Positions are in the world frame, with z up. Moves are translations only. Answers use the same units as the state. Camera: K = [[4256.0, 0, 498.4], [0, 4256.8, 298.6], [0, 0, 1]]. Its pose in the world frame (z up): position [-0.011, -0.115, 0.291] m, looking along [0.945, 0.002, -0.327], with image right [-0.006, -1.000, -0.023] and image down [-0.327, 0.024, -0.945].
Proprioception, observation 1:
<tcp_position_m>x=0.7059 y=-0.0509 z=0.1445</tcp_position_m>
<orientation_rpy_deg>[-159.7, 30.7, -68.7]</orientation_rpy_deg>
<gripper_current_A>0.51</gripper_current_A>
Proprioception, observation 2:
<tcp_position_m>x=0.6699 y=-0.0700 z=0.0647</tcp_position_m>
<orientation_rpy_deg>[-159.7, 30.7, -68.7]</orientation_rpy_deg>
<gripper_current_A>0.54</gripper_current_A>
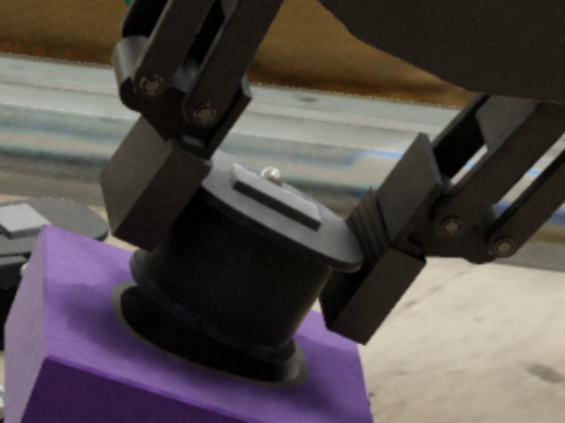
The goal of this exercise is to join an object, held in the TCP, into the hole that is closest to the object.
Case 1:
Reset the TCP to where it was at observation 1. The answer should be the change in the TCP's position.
x=0.0360 y=0.0191 z=0.0798
